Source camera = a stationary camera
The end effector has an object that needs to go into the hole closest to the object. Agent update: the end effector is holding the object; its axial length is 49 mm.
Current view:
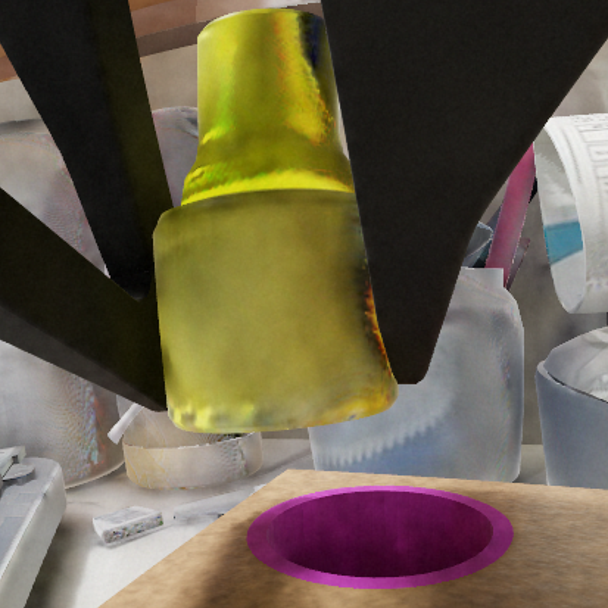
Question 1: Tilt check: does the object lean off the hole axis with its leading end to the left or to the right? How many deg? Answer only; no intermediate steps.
right, 1°

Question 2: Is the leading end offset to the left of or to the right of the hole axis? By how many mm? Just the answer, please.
left, 11.3 mm

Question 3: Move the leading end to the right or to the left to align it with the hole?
right

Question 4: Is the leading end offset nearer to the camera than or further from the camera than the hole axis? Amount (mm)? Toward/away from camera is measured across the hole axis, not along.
further, 1.3 mm
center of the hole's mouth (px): [378, 526]
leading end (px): [283, 410]
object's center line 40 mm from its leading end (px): [265, 90]
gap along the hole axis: 15.3 mm
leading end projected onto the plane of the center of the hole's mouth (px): [290, 527]
